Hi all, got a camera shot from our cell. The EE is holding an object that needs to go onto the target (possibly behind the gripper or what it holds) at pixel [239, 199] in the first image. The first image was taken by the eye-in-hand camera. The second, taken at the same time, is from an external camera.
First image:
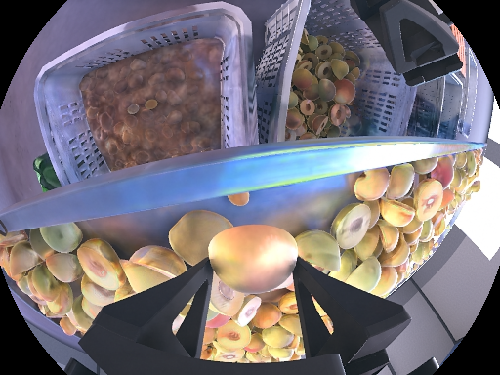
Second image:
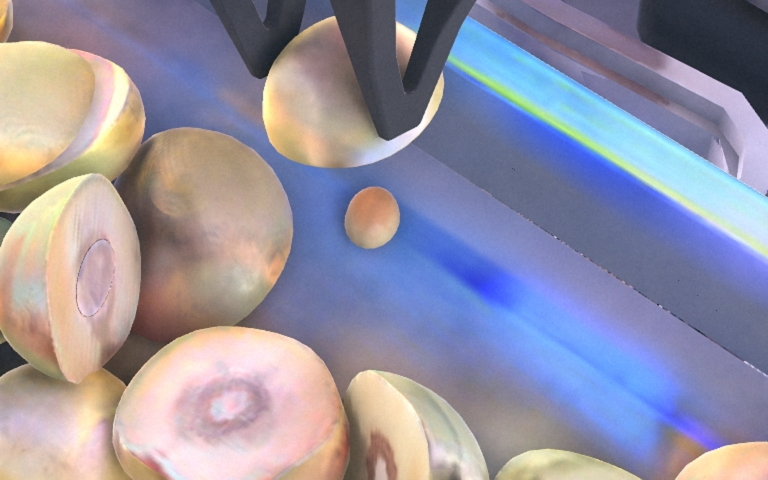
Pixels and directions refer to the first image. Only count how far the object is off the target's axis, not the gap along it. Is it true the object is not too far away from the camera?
No
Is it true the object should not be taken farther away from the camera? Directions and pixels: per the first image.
Yes
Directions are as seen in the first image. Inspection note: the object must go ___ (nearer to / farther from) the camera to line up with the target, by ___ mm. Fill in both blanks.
Nearer to, 4 mm
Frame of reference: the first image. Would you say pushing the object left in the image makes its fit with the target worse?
Yes
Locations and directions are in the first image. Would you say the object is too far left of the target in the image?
Yes
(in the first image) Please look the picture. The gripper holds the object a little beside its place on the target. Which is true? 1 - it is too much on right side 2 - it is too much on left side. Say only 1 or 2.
2
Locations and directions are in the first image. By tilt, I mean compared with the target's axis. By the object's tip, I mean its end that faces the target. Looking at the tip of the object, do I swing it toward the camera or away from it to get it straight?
Away
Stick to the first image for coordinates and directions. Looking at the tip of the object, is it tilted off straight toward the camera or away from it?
Toward
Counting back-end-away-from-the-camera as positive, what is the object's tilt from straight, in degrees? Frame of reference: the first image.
2 degrees
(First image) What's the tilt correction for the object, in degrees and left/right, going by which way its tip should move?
15° left
